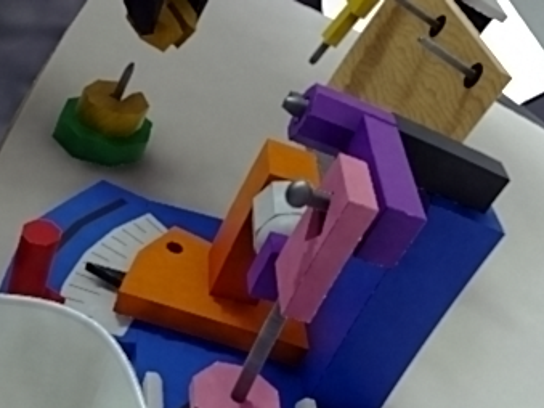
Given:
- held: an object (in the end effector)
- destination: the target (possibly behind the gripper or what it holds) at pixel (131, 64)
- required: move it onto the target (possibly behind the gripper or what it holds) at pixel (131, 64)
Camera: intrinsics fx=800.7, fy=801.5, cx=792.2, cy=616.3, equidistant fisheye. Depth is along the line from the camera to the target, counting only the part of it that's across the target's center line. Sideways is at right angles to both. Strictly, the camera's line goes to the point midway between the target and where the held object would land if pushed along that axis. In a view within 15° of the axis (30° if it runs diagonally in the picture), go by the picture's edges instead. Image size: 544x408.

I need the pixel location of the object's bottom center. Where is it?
(152, 25)

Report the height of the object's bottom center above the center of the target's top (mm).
23.5

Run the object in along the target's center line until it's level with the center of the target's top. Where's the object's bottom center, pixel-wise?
(132, 67)

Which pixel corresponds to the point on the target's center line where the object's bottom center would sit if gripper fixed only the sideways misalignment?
(152, 22)

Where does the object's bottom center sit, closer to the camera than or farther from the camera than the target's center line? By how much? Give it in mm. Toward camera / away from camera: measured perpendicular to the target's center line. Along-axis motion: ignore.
3.8 mm closer

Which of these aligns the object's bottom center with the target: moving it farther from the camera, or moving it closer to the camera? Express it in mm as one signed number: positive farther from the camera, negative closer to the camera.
3.8

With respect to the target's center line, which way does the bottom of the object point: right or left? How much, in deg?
18° left

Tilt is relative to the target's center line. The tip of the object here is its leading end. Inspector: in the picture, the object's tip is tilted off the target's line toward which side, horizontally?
Left
